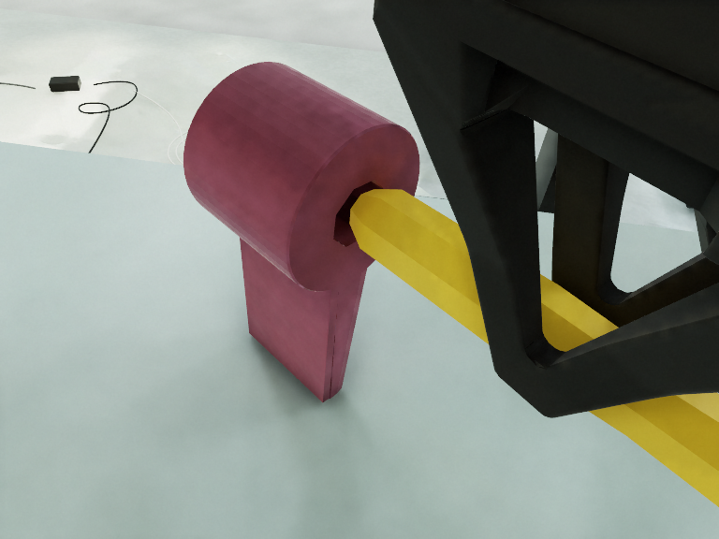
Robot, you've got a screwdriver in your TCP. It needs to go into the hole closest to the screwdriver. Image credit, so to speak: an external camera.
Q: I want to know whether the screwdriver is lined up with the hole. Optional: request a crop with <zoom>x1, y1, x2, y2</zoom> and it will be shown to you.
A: <zoom>300, 120, 530, 350</zoom>
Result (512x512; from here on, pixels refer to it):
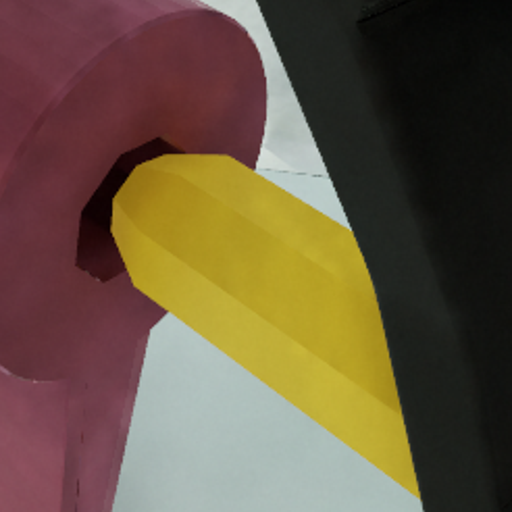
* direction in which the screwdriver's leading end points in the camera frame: [-0.65, -0.51, 0.56]
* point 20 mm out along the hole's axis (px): (261, 295)
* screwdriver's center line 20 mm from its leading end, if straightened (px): (276, 285)
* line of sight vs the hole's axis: 59°
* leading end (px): (147, 200)
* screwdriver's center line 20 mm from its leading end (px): (267, 281)
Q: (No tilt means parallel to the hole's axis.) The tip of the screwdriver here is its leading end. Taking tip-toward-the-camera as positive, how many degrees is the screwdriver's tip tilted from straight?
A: -7 degrees
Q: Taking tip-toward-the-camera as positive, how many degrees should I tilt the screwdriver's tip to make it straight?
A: 7 degrees
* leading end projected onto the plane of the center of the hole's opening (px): (141, 196)
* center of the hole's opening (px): (134, 210)
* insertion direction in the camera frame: [-0.71, -0.53, 0.46]
